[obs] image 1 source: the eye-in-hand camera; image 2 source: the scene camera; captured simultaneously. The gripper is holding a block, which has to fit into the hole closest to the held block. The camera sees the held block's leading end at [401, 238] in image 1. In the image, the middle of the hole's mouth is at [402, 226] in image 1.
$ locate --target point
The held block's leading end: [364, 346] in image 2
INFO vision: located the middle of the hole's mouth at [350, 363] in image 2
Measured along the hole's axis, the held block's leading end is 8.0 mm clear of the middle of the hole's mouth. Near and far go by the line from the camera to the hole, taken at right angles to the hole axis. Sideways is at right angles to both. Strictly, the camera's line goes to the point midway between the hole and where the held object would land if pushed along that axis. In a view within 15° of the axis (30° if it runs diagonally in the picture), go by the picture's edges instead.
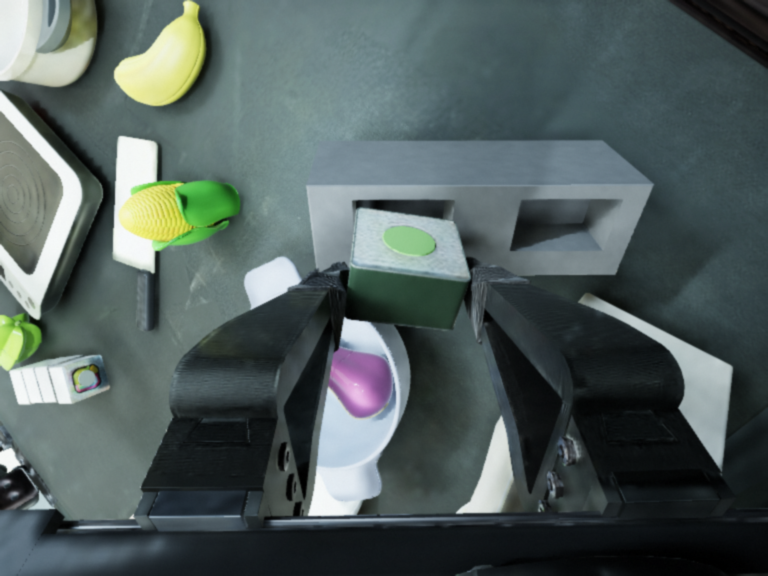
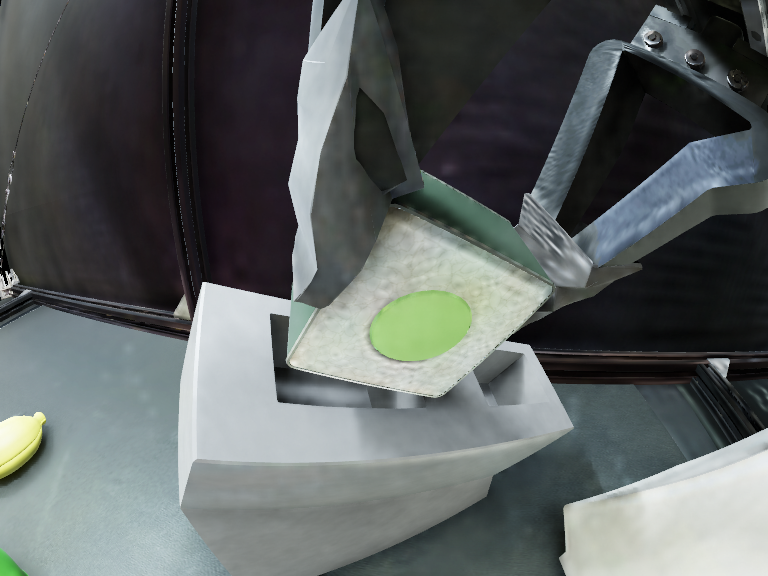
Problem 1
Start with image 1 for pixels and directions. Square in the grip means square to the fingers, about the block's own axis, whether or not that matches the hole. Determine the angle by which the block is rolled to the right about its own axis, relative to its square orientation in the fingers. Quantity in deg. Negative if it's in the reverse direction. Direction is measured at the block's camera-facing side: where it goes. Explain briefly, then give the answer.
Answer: Across its leading end, its midline runs from [353, 231] to [448, 244]
Square in the fingers, that would run from [353, 238] to [449, 237]
So it's rolled about 9° to the right
So: 9
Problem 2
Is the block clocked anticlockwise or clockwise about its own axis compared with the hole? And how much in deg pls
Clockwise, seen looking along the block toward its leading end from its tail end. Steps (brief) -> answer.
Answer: Across its leading end, its midline runs from [353, 231] to [448, 244]
Matched to the hole, that would run from [353, 238] to [449, 238]
So it's rolled about 9° clockwise
So: Clockwise, 9 degrees
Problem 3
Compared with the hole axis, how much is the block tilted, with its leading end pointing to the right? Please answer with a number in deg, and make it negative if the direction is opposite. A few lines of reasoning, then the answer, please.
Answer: Leading end at [401, 238]
30 mm back along its center line: [404, 285]
If it were straight, that would be at [405, 286]
The difference has a component of 0.9 px to the left
At about 3.02 px/mm, that's 0.9 / 3.02 = 0.3 mm
Its tail end leans asin(0.3 / 30) = 1° that way, so its leading end points to the right
So: 1
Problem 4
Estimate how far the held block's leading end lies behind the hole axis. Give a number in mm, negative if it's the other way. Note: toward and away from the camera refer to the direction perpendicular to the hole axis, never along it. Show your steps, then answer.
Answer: Image 1: leading end at [401, 238], hole at [402, 226]
Image 2: leading end at [364, 346], hole at [350, 363]
Let g be the gap along the axis, d the offset away from image 1's camera, and s the offset to the right in image 1
s ≈ -0.8 mm
In image 1 it looks 4.3 mm out along the axis: 0.51 g + 0.86 d = 4.3
In image 2 it looks 5.1 mm out along the axis: 0.71 g - 0.46 d + 0.54 s = 5.1
Solving: g = 8.0 mm, d = 0.3 mm
So: 0.3
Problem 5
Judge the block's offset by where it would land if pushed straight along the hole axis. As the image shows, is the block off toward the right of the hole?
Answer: No
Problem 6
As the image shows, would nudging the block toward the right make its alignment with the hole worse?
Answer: No
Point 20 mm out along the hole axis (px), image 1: [405, 254]
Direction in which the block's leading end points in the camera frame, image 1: [0.00, -0.61, 0.79]
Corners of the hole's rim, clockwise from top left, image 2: [269, 312], [401, 335], [427, 408], [277, 403]
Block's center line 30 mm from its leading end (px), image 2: [443, 247]
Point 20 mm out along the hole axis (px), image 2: [395, 311]
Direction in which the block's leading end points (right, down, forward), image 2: [-0.51, 0.68, 0.53]
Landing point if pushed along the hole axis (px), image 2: [348, 364]
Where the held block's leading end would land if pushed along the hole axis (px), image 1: [400, 227]
